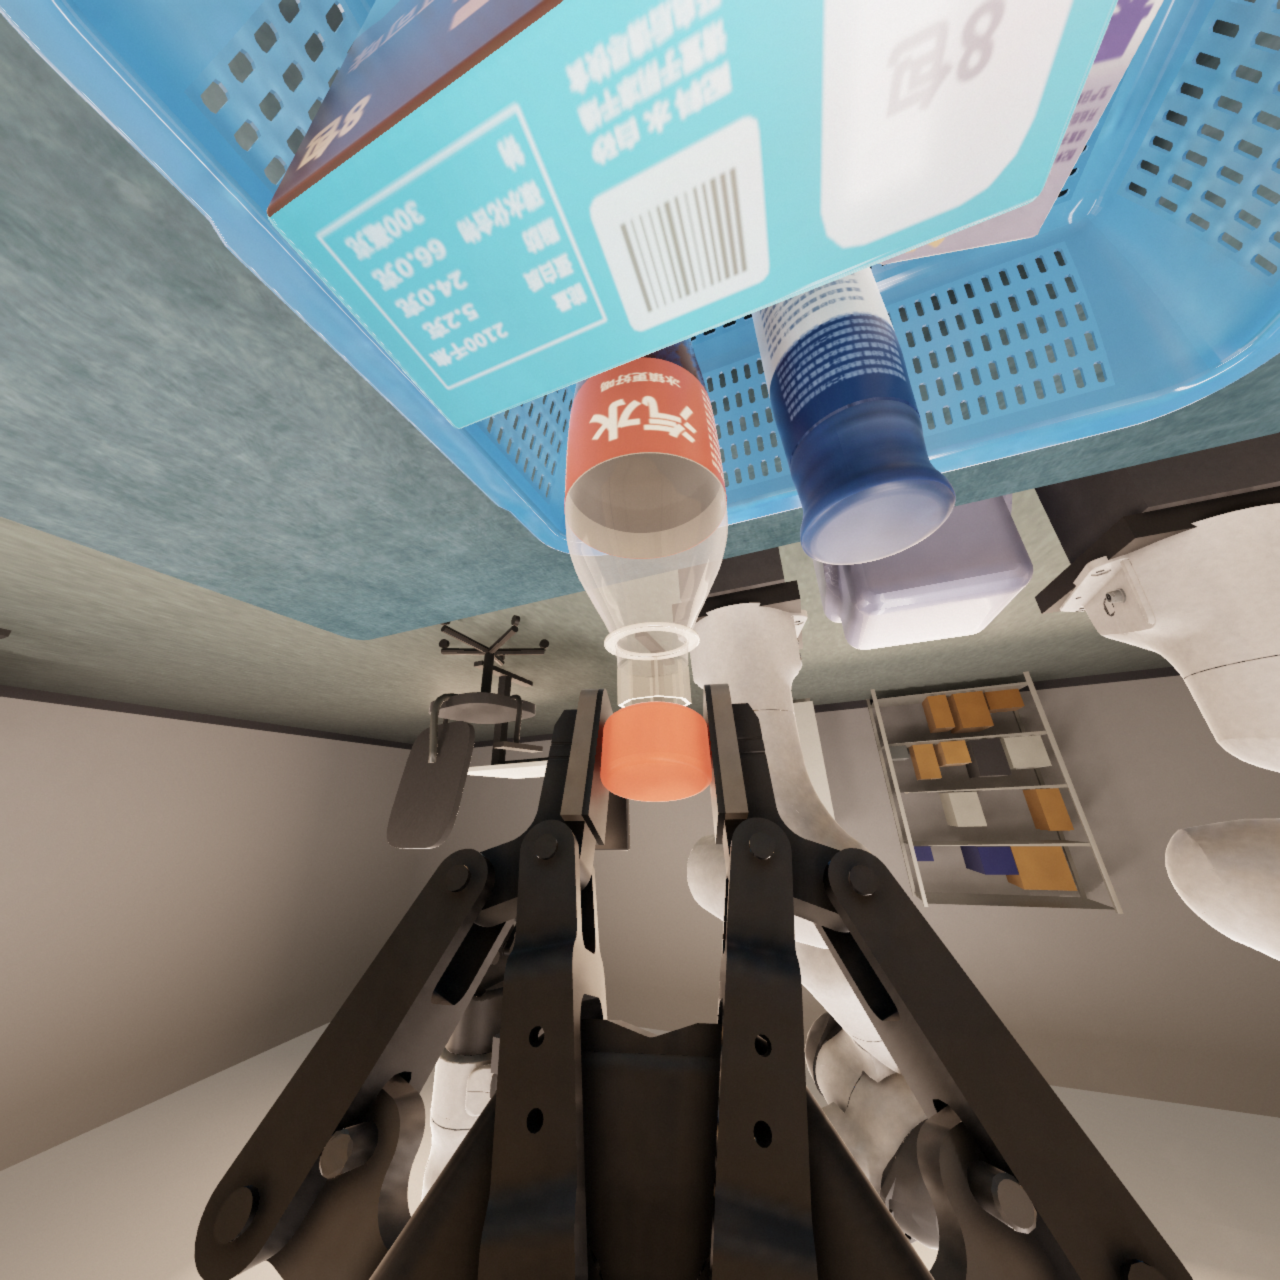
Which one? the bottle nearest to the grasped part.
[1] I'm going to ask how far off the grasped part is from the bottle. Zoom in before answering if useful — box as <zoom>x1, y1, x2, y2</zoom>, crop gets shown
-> <zoom>520, 630, 740, 850</zoom>
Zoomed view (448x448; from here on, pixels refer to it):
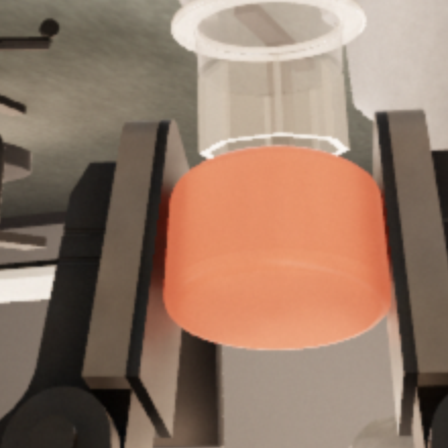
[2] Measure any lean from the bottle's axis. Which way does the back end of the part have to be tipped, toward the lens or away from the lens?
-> Away from the lens
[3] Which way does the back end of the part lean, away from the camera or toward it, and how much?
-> Toward the camera, 19 degrees.
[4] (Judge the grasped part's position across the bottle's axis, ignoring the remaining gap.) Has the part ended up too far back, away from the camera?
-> No
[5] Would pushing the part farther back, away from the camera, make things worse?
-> No
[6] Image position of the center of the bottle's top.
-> [274, 151]
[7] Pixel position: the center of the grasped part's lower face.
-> [275, 196]
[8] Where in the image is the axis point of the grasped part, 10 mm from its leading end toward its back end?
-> [276, 264]
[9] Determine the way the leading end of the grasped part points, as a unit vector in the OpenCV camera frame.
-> [0.00, -0.76, 0.65]
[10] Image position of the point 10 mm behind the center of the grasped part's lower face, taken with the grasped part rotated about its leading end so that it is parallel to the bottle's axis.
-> [278, 270]
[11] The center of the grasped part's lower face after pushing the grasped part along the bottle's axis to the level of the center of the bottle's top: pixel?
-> [272, 128]
